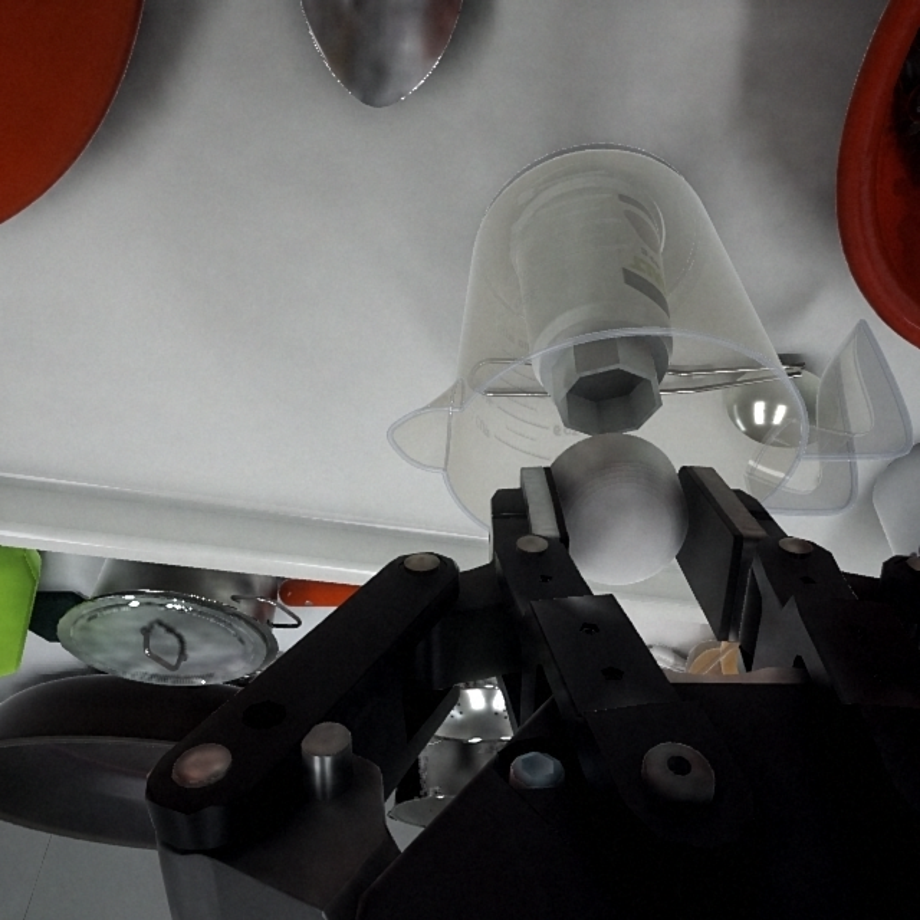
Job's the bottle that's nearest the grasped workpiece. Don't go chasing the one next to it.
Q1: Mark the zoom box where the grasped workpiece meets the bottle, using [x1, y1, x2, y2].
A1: [390, 280, 700, 590]
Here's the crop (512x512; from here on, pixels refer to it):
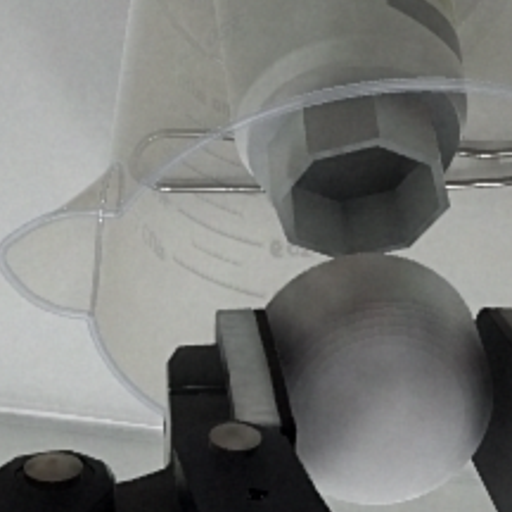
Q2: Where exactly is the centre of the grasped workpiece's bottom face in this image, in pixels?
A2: (362, 363)
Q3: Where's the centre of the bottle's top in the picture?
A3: (360, 203)
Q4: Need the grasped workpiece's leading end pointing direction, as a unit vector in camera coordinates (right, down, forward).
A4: [0.01, -0.36, 0.93]
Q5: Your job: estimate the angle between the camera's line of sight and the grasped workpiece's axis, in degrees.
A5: 26
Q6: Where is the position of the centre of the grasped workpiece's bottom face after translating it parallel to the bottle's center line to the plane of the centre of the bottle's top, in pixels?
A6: (344, 225)
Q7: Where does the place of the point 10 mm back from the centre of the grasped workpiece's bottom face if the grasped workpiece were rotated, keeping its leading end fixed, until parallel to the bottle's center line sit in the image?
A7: (370, 425)
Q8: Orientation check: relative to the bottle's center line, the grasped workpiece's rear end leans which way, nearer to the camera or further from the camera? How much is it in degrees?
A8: 29° nearer
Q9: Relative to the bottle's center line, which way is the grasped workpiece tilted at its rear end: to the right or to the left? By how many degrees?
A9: 7° right
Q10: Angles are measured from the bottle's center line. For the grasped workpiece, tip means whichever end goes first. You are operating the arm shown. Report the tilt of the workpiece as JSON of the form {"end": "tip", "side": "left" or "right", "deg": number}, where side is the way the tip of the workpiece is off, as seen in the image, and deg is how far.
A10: {"end": "tip", "side": "left", "deg": 7}
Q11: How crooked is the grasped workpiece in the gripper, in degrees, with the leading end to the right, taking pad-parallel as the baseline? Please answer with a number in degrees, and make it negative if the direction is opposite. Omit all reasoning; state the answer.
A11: 0
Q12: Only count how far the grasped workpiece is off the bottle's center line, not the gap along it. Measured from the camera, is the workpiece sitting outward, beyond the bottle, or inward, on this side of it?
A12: Outward
